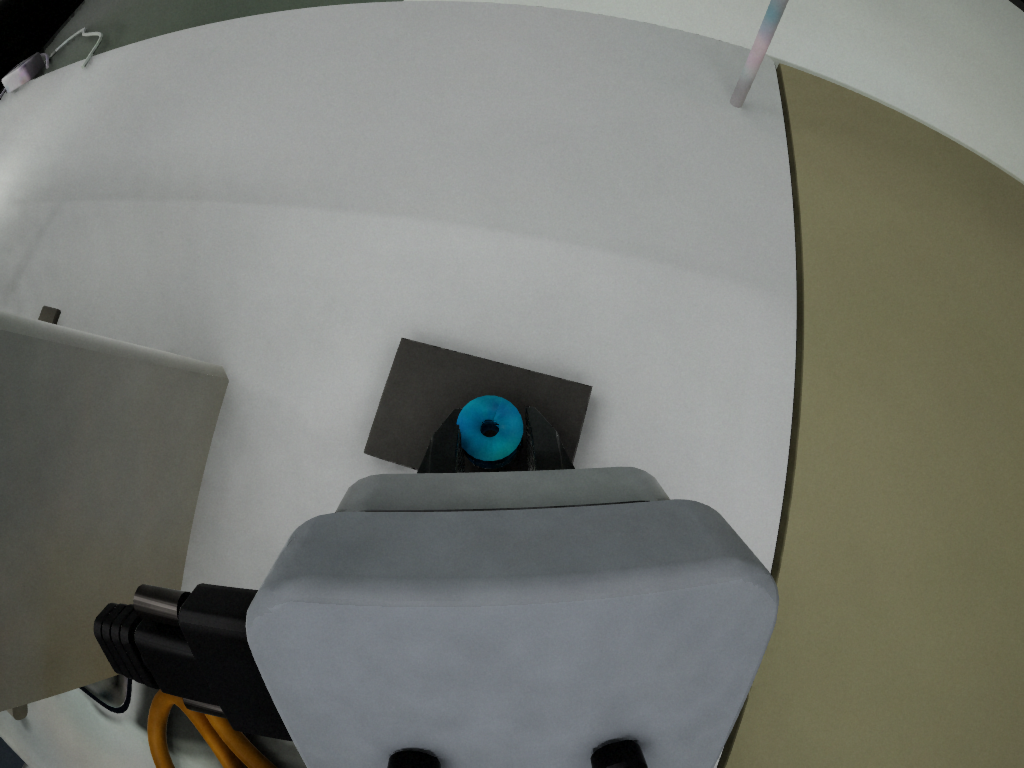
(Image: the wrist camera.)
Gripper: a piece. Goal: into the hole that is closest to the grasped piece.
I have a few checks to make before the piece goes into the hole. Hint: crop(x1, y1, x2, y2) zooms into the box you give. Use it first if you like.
crop(390, 390, 510, 510)
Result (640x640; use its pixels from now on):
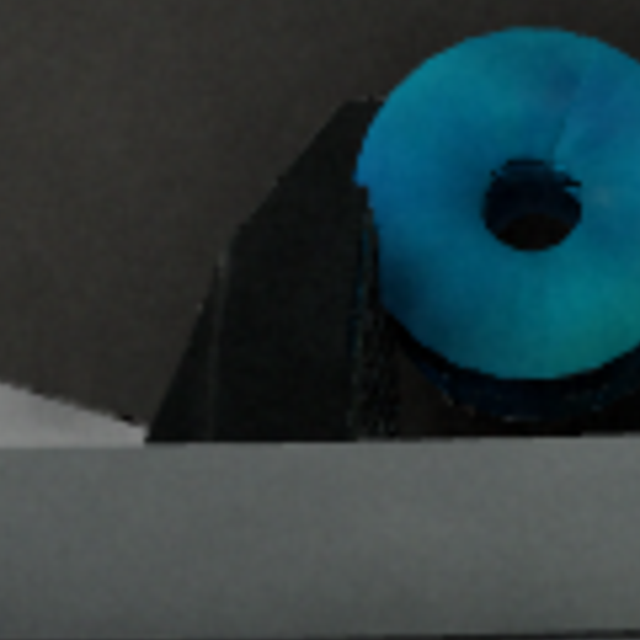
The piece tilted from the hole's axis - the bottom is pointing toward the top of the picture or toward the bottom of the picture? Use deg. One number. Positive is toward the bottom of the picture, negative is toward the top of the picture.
3.9
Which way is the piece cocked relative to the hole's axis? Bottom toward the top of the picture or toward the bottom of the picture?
down
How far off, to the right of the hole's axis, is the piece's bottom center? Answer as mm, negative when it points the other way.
-0.1
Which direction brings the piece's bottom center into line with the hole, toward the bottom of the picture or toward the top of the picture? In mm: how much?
up, 0.1 mm
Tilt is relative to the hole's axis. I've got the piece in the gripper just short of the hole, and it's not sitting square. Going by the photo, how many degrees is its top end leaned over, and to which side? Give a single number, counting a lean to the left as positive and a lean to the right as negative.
-3.4°
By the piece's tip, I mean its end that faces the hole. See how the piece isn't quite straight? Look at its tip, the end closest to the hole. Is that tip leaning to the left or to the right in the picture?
Left
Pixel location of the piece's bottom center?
(536, 259)
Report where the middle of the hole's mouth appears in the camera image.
(549, 277)
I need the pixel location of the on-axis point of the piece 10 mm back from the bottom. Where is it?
(533, 224)
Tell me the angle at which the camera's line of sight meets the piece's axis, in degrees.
12.0°
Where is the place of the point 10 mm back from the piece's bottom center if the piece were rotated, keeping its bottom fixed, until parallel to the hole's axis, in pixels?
(523, 236)
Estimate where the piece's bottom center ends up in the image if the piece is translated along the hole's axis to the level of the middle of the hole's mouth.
(548, 279)
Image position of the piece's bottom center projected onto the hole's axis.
(538, 258)
